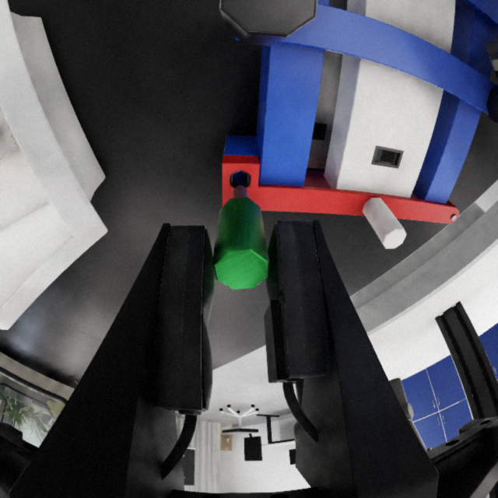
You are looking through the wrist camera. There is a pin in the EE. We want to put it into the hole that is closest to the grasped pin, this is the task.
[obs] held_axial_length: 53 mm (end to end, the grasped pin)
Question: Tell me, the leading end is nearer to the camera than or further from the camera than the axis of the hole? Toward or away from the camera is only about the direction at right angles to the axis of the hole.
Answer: further
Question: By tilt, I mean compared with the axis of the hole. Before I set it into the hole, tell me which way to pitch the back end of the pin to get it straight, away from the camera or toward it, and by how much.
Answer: Away from the camera by 5°
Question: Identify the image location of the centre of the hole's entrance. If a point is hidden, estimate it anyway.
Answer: [240, 180]
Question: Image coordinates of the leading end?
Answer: [240, 187]
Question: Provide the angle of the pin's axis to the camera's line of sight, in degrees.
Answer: 23
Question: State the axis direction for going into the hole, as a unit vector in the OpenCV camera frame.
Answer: [-0.03, -0.68, 0.74]
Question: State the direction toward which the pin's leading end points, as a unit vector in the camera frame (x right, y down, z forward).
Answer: [-0.03, -0.60, 0.80]
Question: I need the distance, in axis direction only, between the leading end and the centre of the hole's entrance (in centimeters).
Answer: 0.31
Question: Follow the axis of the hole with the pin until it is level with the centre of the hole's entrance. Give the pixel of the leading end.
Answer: [240, 184]
